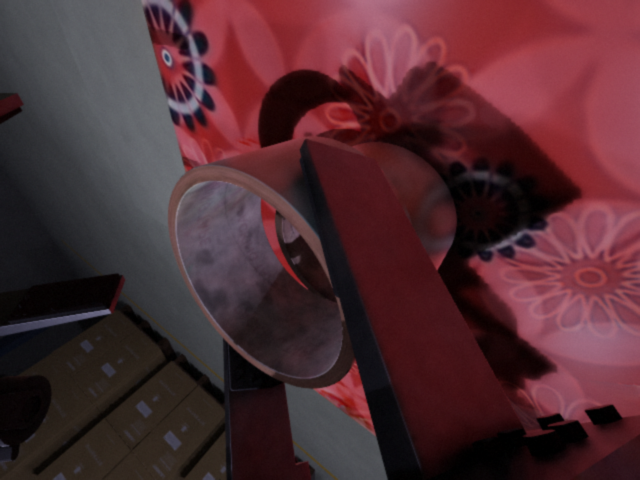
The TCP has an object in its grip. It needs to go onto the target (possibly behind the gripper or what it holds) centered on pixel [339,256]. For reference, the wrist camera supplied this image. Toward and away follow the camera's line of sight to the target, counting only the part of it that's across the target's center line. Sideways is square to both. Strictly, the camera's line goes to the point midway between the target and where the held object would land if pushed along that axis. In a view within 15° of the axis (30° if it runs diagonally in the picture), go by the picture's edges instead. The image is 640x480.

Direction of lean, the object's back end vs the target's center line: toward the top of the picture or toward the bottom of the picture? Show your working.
Leading end at x=322, y=233
30 mm back along its center line: x=279, y=265
If it were straight, that would be at x=279, y=271
The difference has a component of 4.1 px toward the top of the picture
At about 2.56 px/mm, that's 4.1 / 2.56 = 1.6 mm
Its back end leans asin(1.6 / 30) = 3° that way, so its leading end points toward the bottom of the picture
Answer: Up
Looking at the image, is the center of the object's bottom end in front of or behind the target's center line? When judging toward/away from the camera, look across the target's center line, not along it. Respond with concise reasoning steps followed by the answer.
Leading end at x=322, y=233, target at x=339, y=256
Gap along the axis ≈ 9.1 mm
Pushed straight on, it lands at x=333, y=224
Its miss has a component of 17.6 px toward the viewer
Scale that way ≈ 1.37 px/mm
Offset = 17.6 / 1.37 = 12.8 mm
Answer: In front
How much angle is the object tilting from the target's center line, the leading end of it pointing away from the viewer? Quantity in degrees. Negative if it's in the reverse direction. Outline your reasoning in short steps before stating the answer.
If it were straight, the object would be seen about 49° from end-on
It's seen about 43° from end-on
Its back end leans 49 - 43 = 6° toward the viewer, so its leading end points away from the viewer
Answer: 6
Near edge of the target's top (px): x=394, y=209
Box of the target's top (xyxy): [274, 174, 425, 322]
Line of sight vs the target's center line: 49 degrees
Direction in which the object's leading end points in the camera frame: [0.56, -0.42, 0.72]
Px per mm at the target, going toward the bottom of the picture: 2.0
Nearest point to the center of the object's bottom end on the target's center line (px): x=329, y=266
